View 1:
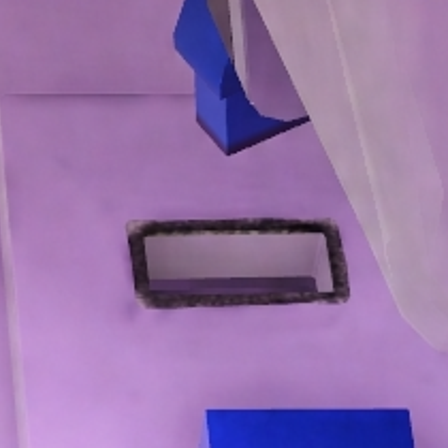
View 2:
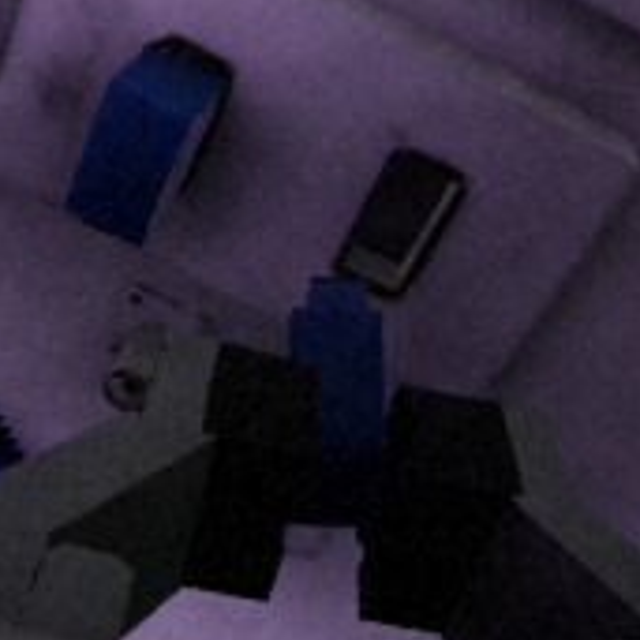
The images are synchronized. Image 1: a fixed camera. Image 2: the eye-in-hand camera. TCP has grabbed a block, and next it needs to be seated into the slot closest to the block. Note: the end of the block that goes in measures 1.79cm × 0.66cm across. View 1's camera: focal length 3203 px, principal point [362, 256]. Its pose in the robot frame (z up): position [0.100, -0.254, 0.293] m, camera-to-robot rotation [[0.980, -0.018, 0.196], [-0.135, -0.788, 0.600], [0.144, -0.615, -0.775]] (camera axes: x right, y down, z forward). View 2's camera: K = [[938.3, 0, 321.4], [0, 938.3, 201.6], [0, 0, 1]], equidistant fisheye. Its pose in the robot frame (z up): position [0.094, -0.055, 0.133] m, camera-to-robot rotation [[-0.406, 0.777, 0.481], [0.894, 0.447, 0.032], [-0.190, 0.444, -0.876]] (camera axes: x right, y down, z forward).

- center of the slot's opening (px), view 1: [239, 261]
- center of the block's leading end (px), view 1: [286, 107]
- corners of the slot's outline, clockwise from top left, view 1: [142, 231], [325, 228], [336, 292], [150, 296]
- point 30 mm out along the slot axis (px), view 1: [272, 84]
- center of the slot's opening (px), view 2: [398, 228]
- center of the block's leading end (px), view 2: [337, 344]
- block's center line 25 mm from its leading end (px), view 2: [334, 482]
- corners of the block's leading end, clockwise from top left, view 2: [310, 274], [368, 276], [362, 408], [308, 407]
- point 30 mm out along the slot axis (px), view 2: [367, 349]
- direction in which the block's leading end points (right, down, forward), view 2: [0.02, -0.38, 0.92]
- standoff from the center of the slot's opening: 30.2 mm
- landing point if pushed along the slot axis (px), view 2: [374, 223]
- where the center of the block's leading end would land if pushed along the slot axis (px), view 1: [251, 285]
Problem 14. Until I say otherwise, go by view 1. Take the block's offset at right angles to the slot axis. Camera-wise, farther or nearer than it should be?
Nearer
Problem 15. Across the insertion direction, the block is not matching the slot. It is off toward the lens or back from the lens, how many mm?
Toward the lens, 3.0 mm.
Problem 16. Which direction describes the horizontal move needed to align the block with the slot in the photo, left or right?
Left
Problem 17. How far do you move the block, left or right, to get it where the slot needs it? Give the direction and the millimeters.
1.9 mm left
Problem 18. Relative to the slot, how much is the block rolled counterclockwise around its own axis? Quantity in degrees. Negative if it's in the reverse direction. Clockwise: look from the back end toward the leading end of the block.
24
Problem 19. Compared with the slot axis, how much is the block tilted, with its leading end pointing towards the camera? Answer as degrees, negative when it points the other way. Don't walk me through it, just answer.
5
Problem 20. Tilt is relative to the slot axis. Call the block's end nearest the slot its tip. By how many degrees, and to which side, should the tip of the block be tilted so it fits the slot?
10° to the left
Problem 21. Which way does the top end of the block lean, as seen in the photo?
Left
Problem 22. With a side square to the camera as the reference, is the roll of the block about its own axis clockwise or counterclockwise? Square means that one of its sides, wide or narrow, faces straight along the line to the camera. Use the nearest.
counterclockwise
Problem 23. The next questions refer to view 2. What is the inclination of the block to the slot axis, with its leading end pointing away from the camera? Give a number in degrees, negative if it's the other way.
6
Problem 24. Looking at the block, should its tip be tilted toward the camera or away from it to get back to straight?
toward
